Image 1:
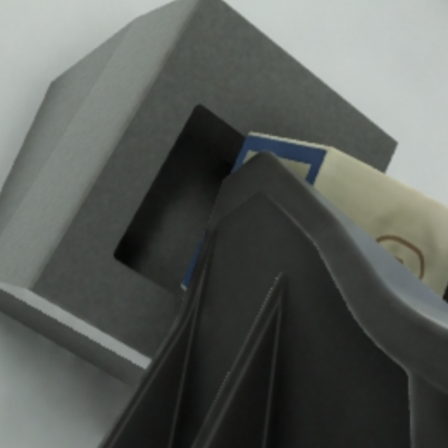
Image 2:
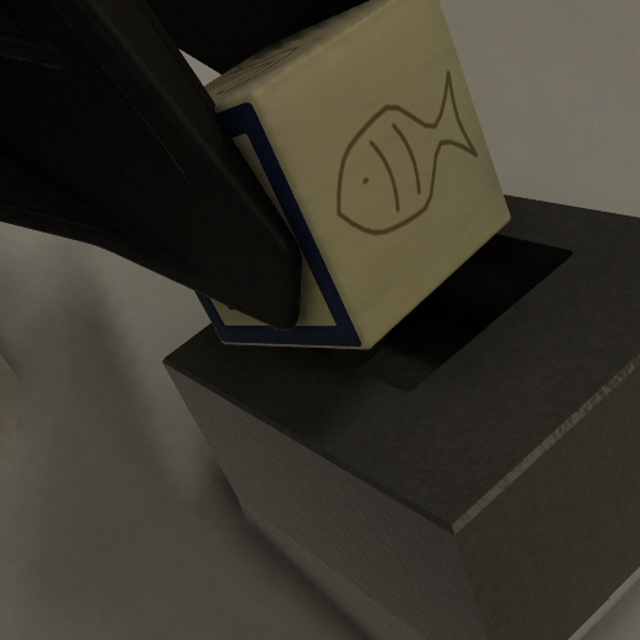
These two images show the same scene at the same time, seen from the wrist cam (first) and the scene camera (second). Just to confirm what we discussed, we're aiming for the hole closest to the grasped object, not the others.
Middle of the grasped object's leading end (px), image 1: [281, 237]
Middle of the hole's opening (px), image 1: [223, 221]
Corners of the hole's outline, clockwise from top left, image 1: [197, 101], [319, 191], [249, 341], [111, 256]
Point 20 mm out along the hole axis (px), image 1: [285, 223]
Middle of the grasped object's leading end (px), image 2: [360, 286]
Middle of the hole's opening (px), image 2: [409, 292]
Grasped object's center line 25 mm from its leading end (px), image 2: [278, 100]
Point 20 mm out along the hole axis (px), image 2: [369, 160]
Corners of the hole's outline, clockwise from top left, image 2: [262, 328], [410, 215], [576, 251], [408, 393]
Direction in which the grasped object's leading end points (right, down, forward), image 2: [0.44, 0.77, 0.46]
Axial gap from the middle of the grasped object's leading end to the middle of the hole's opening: 7 mm
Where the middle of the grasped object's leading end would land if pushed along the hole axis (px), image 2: [375, 329]
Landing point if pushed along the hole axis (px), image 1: [260, 236]

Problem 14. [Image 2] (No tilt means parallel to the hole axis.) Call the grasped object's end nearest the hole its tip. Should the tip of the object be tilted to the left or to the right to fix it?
The tip should be tilted to the left.

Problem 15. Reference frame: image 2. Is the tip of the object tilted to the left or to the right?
The tip is tilted to the right.

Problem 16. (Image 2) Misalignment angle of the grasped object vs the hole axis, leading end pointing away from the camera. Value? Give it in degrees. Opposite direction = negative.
-10

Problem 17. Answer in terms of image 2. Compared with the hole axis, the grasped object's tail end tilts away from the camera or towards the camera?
Away

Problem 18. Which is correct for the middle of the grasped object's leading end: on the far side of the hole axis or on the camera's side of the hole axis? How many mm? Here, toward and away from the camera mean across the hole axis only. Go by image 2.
Camera's side, 6 mm

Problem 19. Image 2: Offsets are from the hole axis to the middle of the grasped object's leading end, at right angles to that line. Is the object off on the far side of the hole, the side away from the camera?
No

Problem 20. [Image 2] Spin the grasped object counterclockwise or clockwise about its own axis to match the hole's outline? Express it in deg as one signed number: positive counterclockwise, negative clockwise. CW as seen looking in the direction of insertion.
-9

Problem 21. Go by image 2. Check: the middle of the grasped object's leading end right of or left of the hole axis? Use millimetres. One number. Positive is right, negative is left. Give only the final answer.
-6

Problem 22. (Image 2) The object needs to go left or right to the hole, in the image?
Right

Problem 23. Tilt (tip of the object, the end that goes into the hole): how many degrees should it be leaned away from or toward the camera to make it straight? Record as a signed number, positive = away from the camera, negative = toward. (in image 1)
-6°

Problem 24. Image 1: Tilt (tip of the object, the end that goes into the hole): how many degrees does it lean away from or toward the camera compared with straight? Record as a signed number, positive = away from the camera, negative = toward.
6°

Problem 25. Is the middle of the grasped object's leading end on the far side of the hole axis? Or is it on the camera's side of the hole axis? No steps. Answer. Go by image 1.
Far side

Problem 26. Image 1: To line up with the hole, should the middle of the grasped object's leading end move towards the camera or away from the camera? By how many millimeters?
Towards, 8 mm

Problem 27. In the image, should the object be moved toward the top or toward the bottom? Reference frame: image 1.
Top
